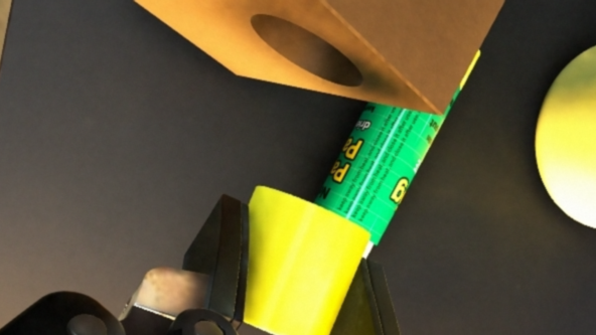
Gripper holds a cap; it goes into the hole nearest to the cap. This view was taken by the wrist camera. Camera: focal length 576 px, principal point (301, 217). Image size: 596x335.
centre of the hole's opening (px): (306, 52)
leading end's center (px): (313, 211)
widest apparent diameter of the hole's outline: 129 px
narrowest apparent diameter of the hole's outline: 36 px
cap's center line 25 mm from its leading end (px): (272, 306)
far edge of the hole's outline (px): (302, 68)
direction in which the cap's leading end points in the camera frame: [0.39, -0.92, 0.08]
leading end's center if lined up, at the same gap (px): (240, 173)
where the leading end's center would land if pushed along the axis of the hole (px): (382, 82)
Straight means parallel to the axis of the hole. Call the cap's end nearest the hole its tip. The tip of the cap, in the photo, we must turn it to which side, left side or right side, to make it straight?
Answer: right
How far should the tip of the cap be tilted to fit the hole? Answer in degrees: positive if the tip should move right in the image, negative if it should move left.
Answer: +5°
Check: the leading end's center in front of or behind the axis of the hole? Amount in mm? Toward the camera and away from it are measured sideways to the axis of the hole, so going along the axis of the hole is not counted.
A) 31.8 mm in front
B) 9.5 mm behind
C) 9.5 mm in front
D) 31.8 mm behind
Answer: C
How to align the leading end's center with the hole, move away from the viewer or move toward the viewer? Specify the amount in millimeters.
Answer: away, 9.5 mm
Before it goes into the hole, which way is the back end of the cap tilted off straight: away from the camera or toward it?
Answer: The back end is tilted 4° toward the camera.
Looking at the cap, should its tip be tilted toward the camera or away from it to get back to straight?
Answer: toward
